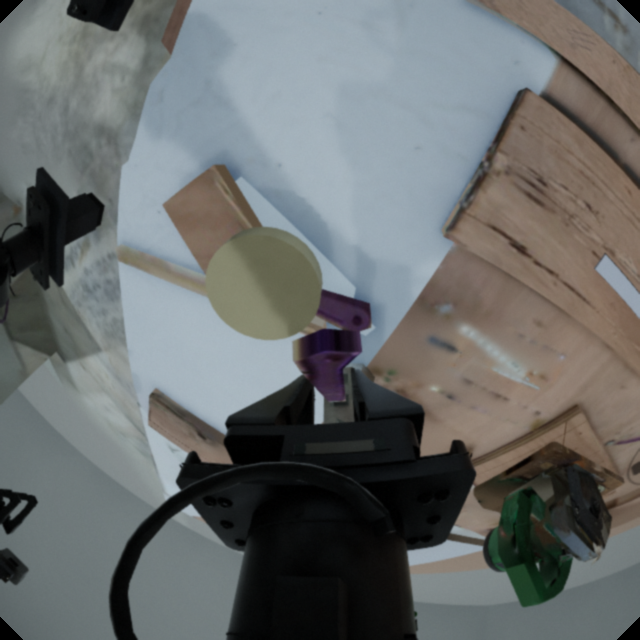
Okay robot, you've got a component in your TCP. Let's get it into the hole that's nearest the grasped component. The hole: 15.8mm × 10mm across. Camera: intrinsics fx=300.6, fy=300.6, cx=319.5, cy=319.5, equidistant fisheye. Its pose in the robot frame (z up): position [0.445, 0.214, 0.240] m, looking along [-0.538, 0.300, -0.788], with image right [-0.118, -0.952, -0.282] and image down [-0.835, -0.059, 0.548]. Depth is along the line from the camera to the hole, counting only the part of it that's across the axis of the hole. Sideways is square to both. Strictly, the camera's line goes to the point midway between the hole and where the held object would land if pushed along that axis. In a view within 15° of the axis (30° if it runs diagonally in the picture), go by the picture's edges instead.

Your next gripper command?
Tilt the component's back end 13 degrees further from the camera, pivoting on its leading end. Shift the component 2 mm nearer to the camera. Then guide it straight in.

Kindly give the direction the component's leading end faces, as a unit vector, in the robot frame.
[-0.84, 0.12, -0.52]

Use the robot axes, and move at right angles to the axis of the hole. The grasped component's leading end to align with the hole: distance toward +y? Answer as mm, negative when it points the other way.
-1

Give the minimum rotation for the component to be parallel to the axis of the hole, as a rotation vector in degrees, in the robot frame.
[-3, 11, 7]

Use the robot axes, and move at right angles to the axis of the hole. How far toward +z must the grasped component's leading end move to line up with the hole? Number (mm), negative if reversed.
+1

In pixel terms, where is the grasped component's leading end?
[337, 396]

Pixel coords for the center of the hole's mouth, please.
[339, 400]

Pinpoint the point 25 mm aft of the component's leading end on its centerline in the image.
[334, 390]

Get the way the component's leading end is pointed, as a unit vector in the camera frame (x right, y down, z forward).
[0.13, 0.41, 0.90]

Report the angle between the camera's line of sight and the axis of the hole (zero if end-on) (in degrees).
23

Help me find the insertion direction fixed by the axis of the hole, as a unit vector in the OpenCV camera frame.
[0.21, 0.58, 0.79]

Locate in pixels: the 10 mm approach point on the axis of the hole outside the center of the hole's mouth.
[337, 396]

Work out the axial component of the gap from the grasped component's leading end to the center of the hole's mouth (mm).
6

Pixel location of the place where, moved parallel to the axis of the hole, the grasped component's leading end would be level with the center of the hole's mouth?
[338, 399]
